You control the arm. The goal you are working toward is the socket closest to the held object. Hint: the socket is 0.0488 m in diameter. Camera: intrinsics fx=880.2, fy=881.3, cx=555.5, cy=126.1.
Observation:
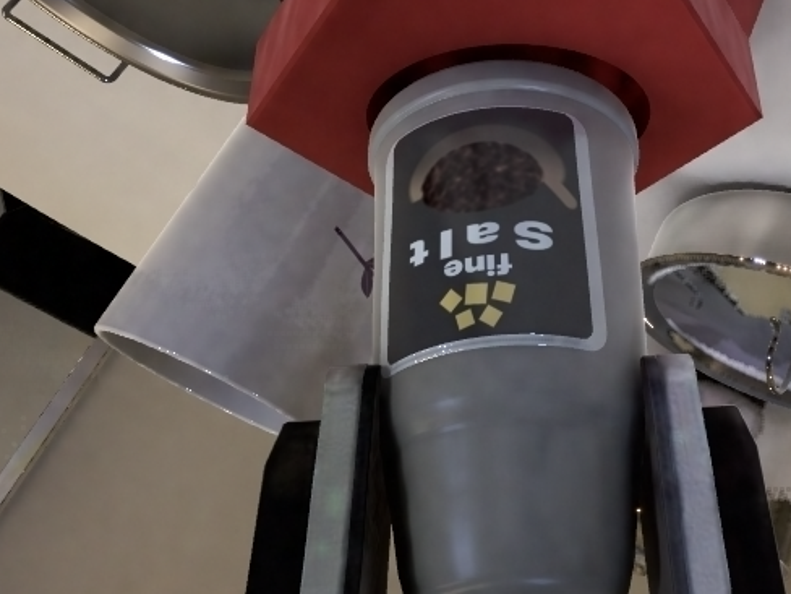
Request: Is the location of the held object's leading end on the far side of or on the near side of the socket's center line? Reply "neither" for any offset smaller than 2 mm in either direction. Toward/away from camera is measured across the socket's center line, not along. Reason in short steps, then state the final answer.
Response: Leading end at [504, 144], socket at [509, 123]
Gap along the axis ≈ 4.3 mm
Pushed straight in, it lands at [503, 122]
Its miss has a component of 1.5 px to the near side
Scale that way ≈ 2.82 px/mm
Offset = 1.5 / 2.82 = 0.5 mm
So: neither
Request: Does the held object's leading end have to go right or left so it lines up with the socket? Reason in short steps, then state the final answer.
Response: Leading end at [504, 144], socket at [509, 123]
Gap along the axis ≈ 4.3 mm
Pushed straight in, it lands at [503, 122]
Its miss has a component of 5.8 px left
Scale that way ≈ 5.78 px/mm
Offset = 5.8 / 5.78 = 1.0 mm
So: right
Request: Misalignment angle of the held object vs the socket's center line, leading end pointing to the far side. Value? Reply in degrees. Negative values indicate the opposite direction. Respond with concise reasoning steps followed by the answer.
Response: If it were straight, the held object would be seen about 62° from end-on
It's seen about 53° from end-on
Its rear end leans 62 - 53 = 9° to the near side, so its leading end points to the far side
So: +9
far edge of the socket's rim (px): [510, 183]
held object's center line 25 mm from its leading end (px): [508, 275]
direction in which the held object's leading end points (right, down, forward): [-0.06, -0.79, 0.62]
